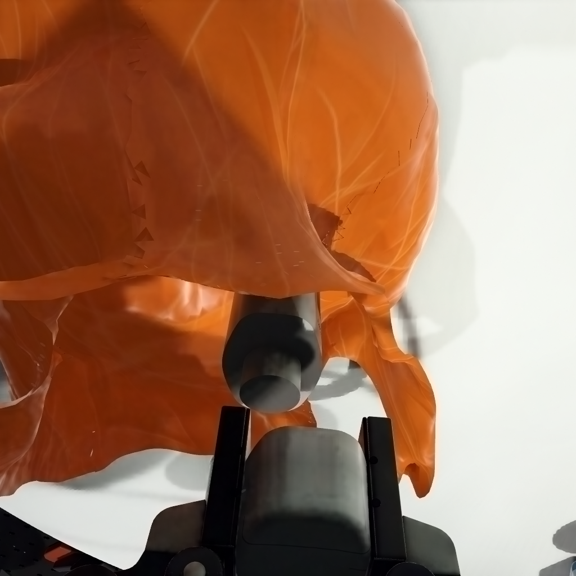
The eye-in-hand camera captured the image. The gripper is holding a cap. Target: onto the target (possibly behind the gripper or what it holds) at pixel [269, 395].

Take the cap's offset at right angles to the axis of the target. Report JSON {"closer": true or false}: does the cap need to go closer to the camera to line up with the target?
{"closer": false}
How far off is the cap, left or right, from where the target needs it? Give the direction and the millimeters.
10.3 mm right
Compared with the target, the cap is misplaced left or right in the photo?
Right
